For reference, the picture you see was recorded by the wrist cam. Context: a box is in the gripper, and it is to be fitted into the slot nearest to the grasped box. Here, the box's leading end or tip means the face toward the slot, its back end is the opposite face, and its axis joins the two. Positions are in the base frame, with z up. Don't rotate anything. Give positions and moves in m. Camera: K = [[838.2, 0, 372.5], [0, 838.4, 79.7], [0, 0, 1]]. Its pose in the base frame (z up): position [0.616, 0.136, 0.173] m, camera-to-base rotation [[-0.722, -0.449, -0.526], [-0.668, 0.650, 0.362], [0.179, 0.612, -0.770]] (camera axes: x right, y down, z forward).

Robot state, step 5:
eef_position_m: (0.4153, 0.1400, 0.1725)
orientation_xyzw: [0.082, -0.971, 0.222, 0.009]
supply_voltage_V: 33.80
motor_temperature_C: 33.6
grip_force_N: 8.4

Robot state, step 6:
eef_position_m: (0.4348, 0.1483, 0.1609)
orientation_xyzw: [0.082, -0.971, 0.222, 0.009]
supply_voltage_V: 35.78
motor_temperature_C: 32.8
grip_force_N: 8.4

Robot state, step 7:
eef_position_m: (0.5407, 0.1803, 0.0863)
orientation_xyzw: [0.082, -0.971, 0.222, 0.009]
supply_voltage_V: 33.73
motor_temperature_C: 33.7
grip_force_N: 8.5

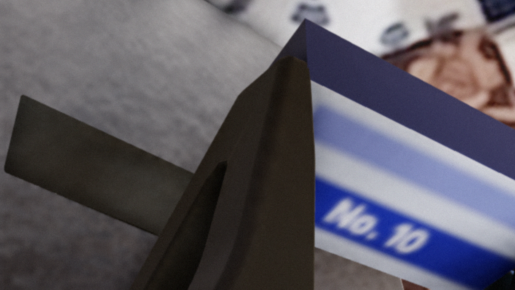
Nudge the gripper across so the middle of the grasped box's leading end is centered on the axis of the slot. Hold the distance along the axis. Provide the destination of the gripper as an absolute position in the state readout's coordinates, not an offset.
(0.5600, 0.1803, 0.0736)
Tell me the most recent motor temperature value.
33.7 C
